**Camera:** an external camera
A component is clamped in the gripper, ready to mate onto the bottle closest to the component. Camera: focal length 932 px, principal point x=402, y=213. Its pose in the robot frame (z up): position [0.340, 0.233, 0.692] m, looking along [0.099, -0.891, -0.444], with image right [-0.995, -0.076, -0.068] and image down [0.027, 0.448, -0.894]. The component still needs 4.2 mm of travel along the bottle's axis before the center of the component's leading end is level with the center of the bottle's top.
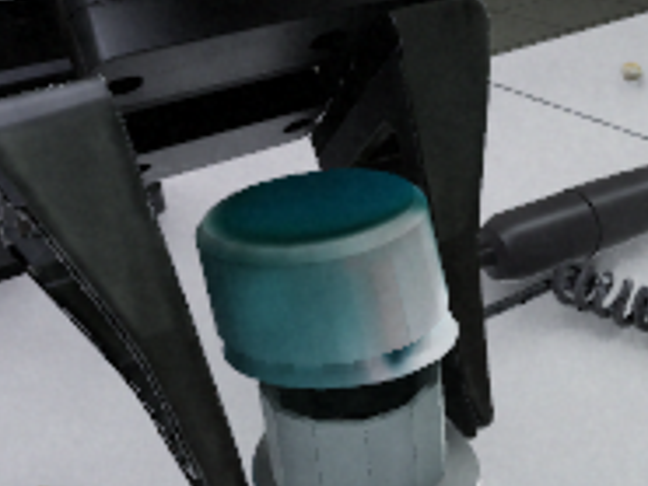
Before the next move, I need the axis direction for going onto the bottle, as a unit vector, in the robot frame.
[0.00, 0.00, -1.00]
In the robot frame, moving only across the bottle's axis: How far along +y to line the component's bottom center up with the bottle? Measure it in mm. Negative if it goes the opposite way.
4.1
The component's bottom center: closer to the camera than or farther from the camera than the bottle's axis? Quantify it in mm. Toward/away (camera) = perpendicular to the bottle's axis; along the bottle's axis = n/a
farther, 4.5 mm
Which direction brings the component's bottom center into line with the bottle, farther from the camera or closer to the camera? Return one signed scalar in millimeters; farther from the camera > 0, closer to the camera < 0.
-4.5
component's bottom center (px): x=338, y=333
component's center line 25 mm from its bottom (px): x=314, y=194
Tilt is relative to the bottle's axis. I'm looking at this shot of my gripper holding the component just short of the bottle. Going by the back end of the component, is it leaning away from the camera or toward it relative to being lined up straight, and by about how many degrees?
Away from the camera, 9°
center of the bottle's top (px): x=349, y=368
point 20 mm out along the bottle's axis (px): x=338, y=265
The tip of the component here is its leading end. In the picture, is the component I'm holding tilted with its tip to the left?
No
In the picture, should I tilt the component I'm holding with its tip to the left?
Yes
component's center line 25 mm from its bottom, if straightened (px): x=322, y=202
